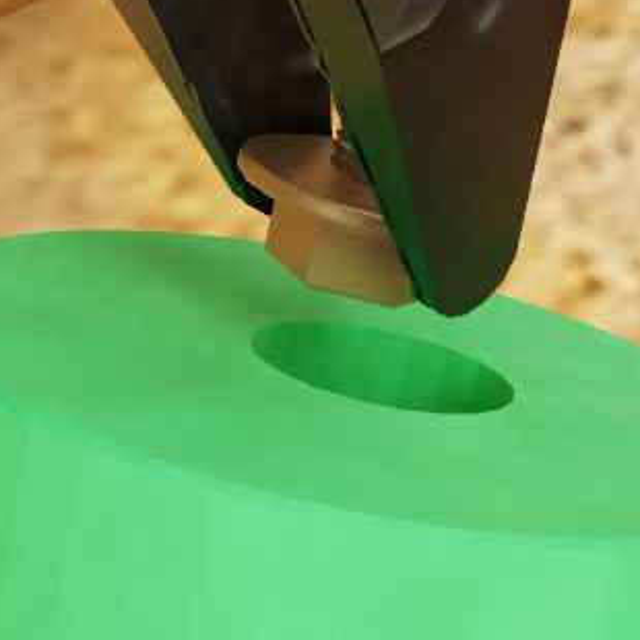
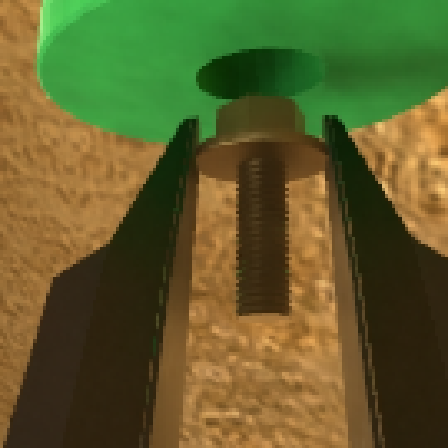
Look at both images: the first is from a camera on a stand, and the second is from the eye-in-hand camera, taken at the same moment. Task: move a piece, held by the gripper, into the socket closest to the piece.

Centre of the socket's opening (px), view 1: [385, 366]
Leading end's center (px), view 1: [352, 277]
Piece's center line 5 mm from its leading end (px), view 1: [368, 216]
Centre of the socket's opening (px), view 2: [261, 76]
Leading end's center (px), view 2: [261, 109]
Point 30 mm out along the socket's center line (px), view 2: [276, 280]
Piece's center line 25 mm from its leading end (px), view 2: [263, 296]
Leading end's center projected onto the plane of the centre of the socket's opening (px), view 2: [257, 60]
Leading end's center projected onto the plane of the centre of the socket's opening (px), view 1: [332, 372]
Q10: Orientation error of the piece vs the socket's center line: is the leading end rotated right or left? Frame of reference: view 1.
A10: Left
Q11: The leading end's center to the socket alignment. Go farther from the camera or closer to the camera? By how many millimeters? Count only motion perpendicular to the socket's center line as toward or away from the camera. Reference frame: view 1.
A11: Farther, 4.8 mm
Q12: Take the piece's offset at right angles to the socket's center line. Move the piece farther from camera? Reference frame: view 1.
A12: Yes
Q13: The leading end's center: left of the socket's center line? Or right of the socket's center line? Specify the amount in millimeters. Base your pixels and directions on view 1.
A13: Left, 3.8 mm
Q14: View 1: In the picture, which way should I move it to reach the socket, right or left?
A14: right
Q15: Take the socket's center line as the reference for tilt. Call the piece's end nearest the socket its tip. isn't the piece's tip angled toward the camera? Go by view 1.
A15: no
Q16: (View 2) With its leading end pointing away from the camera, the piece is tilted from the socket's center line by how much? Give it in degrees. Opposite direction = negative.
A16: 1
